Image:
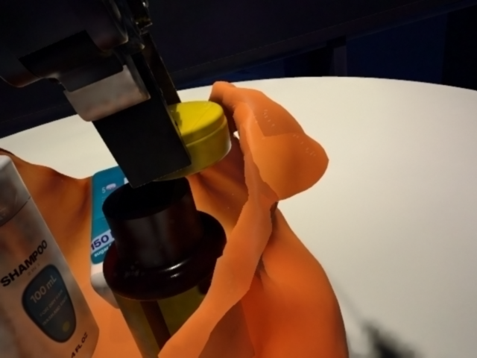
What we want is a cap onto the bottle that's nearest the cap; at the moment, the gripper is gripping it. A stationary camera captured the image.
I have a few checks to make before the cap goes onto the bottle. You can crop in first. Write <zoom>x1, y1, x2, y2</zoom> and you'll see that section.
<zoom>10, 50, 280, 320</zoom>
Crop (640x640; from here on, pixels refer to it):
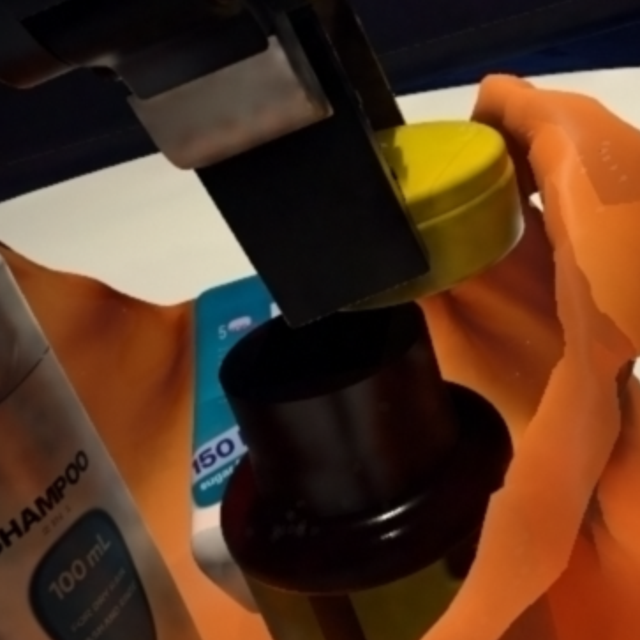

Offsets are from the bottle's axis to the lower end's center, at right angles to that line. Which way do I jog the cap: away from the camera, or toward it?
toward

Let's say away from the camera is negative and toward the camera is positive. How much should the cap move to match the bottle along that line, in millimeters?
+7.8 mm

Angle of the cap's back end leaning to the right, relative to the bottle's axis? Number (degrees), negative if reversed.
-1
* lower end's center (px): (404, 248)
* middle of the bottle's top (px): (323, 341)
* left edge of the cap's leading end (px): (284, 285)
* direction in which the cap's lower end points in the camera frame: [0.20, 0.86, 0.47]
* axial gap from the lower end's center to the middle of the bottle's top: 8.1 mm
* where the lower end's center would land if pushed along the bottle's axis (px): (417, 291)
